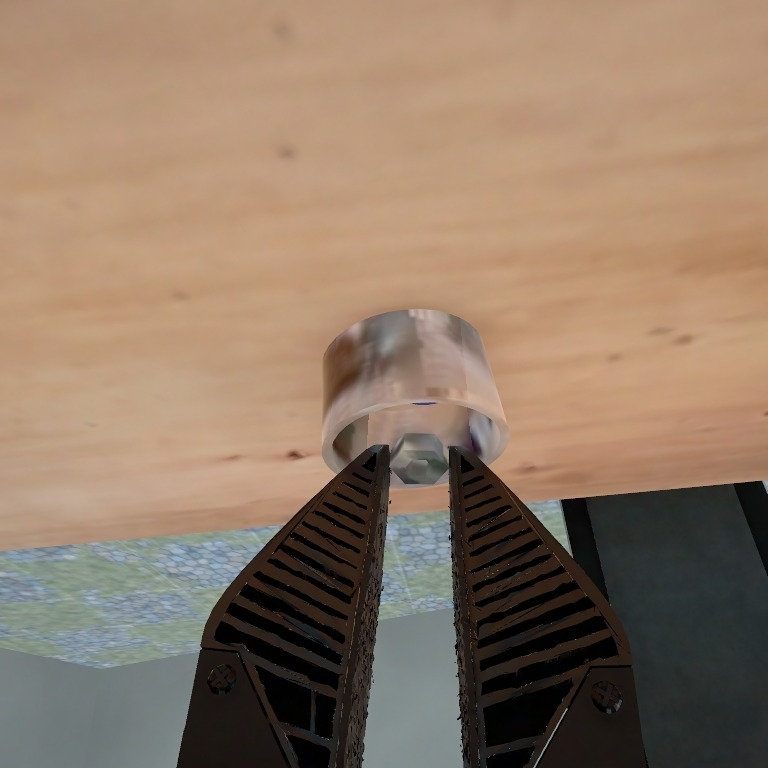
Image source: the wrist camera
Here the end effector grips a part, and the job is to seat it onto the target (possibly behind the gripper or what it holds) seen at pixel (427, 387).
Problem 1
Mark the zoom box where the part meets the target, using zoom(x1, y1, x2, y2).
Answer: zoom(340, 360, 510, 530)
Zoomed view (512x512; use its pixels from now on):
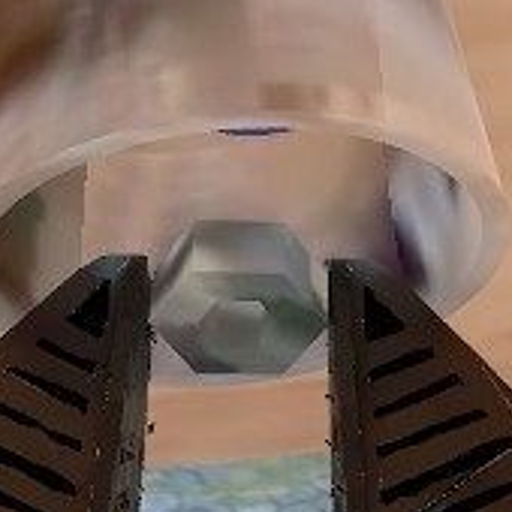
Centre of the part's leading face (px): (239, 273)
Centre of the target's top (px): (264, 83)
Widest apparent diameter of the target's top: 200 px
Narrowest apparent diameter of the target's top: 109 px
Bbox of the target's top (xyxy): [164, 25, 363, 136]
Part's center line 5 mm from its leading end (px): (238, 324)
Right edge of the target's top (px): (364, 73)
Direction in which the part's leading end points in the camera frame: [0.07, -0.67, 0.74]
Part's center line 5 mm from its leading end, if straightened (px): (245, 333)
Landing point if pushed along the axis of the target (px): (222, 81)

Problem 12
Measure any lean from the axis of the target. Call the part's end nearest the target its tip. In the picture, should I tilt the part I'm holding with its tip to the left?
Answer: Yes

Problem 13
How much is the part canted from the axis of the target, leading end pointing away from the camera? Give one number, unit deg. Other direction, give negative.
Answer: 14

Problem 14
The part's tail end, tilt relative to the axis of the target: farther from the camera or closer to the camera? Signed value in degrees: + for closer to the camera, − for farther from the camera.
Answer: 14

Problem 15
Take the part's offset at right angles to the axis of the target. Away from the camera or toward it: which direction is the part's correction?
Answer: Away from the camera.

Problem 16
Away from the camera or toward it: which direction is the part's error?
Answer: Toward the camera.
